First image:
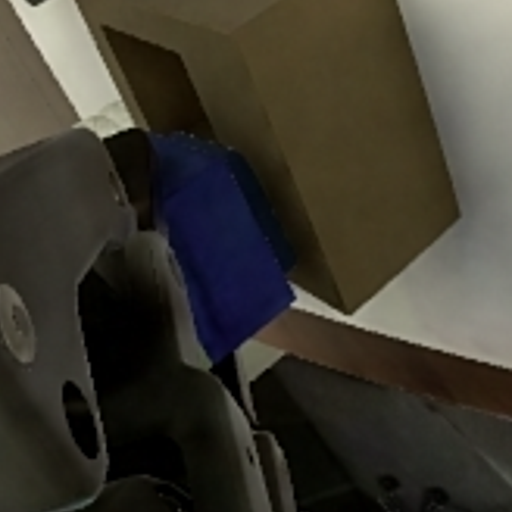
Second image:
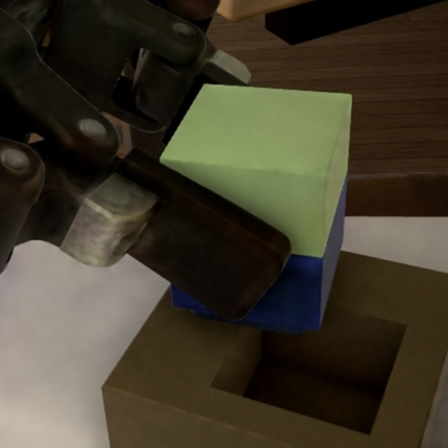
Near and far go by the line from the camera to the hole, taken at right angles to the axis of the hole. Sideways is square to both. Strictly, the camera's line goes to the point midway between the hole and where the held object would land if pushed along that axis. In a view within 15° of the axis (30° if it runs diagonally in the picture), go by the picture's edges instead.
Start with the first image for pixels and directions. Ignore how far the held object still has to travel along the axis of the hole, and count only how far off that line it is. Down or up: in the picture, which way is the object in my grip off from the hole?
down
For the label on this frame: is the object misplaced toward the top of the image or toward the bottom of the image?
Bottom
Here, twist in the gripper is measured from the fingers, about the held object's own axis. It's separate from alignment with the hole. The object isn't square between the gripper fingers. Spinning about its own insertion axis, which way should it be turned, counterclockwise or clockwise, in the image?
clockwise
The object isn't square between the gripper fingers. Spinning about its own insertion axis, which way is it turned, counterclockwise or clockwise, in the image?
counterclockwise
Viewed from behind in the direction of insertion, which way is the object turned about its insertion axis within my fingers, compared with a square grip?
Anticlockwise
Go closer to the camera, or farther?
Farther.
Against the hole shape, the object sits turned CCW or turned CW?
CCW
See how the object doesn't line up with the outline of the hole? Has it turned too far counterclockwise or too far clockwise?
counterclockwise
